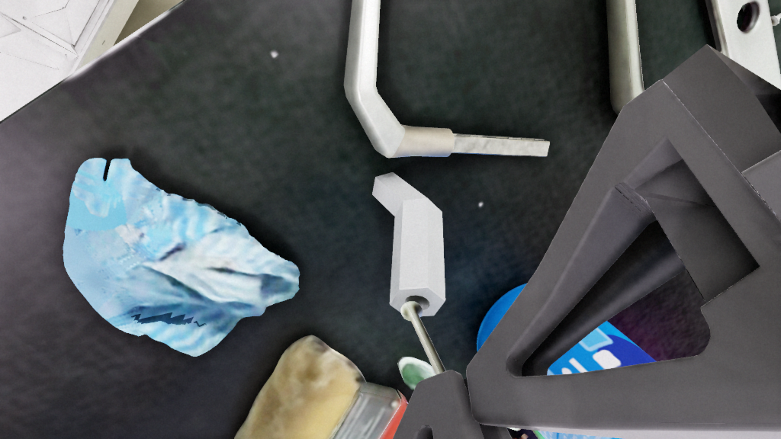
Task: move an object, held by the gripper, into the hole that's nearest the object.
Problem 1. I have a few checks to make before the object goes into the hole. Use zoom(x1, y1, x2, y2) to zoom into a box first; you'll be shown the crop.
zoom(350, 260, 490, 400)
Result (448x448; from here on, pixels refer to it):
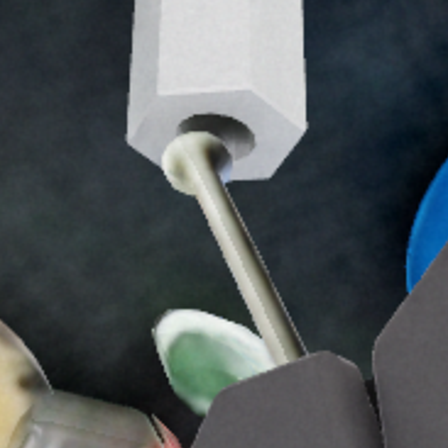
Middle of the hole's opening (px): (215, 138)
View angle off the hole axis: 55 deg
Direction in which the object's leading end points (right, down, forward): [-0.23, -0.45, 0.86]
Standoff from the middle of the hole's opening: 2 mm
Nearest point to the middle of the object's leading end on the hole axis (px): (215, 156)
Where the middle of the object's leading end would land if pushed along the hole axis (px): (196, 140)
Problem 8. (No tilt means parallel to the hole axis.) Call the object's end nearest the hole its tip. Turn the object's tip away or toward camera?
toward
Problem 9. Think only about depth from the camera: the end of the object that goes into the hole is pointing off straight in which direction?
Away from the camera
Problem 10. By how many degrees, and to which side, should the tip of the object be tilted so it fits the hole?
16° to the right
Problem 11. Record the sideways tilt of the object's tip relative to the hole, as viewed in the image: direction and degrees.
Left, 16°
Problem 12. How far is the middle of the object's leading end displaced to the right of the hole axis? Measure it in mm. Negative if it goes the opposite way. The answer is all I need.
-2
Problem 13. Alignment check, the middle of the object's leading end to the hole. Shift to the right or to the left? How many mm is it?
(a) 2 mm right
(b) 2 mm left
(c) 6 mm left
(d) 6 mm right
a
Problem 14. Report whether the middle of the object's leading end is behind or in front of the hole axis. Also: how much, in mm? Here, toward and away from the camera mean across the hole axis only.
0 mm
